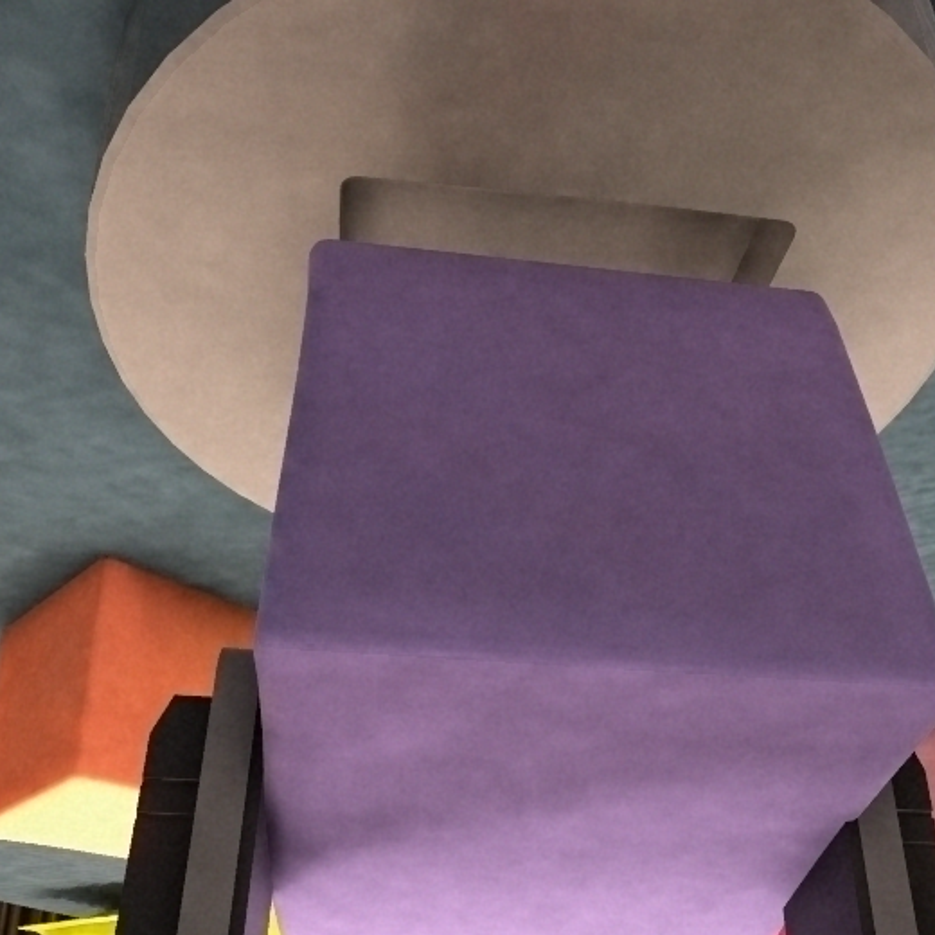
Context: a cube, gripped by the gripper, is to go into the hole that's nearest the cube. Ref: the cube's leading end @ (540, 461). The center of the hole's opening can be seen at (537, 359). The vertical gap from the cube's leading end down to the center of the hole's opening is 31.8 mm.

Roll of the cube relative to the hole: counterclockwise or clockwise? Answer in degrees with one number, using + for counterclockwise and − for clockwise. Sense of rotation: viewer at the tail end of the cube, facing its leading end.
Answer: 1
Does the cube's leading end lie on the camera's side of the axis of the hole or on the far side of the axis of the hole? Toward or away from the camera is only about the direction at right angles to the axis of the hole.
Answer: Camera's side
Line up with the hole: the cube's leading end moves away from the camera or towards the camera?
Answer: Away
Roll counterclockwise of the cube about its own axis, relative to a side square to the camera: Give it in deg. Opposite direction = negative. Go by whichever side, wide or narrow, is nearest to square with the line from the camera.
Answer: -11
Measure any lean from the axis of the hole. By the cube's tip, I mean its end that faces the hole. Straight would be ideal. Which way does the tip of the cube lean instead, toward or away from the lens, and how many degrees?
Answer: Away from the lens, 14°
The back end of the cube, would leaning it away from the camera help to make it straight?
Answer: Yes
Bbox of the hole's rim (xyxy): [336, 170, 802, 483]
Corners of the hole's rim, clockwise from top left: (336, 170), (802, 221), (669, 483), (337, 463)
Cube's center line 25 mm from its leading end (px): (547, 575)
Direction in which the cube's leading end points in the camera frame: [-0.03, -0.80, 0.60]
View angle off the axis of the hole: 50 degrees
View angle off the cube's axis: 40 degrees
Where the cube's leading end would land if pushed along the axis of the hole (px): (531, 307)
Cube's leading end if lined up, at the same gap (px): (545, 506)
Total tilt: 14 degrees
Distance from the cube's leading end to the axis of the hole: 13.3 mm
